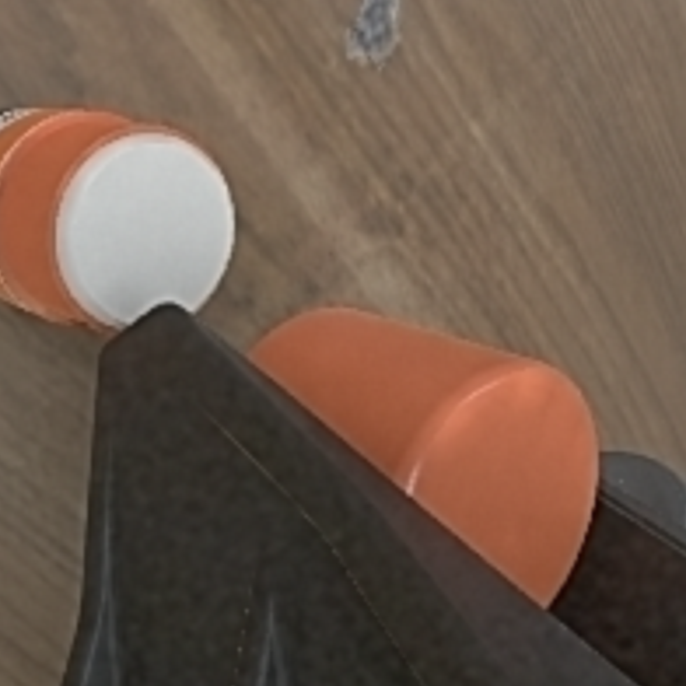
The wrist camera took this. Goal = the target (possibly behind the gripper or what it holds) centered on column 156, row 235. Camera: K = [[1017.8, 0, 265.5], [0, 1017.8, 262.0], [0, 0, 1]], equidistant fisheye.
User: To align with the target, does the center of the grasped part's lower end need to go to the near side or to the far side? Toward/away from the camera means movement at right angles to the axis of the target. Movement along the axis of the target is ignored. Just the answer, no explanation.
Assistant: near side
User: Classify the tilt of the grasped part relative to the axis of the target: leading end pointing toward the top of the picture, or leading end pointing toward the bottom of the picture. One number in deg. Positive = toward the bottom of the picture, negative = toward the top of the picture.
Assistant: 0
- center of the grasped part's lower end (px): (318, 444)
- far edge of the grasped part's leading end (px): (407, 468)
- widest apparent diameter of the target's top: 201 px
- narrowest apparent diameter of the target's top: 171 px
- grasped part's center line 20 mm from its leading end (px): (469, 510)
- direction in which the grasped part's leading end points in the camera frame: [-0.59, -0.15, 0.79]
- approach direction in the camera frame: [-0.60, -0.14, 0.79]
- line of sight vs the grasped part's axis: 44°
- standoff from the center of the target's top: 26 mm
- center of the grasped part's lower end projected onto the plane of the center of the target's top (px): (176, 381)
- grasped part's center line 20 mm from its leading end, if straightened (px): (470, 509)
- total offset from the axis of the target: 18 mm
